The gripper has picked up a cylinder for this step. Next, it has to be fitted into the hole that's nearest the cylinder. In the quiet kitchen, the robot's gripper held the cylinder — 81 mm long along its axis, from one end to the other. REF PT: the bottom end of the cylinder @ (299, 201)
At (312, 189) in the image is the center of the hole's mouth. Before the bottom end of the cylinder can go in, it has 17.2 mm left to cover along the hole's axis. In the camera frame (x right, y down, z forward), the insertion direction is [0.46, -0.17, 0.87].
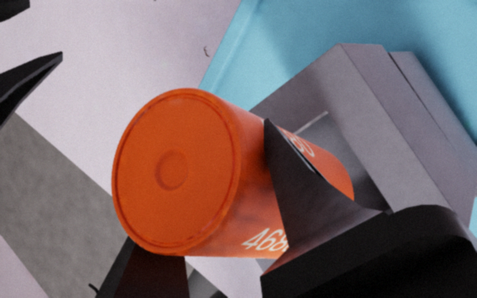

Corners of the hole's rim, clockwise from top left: (240, 169), (326, 109), (394, 213), (300, 263)
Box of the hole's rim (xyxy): [240, 109, 394, 263]
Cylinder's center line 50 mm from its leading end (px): (232, 183)
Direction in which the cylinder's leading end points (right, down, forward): [0.53, 0.20, 0.82]
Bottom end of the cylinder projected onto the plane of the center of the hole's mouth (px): (313, 190)
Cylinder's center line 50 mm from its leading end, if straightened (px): (243, 242)
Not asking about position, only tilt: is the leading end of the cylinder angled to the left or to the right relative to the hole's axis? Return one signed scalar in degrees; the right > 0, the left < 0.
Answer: 7
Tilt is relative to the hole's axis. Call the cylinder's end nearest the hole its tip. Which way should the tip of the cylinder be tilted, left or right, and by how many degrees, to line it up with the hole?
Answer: Left, 7 degrees
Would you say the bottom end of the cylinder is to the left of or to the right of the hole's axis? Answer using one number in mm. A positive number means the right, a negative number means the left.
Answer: 0
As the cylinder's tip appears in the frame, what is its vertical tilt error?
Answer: Tip tilted down
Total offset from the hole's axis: 1 mm
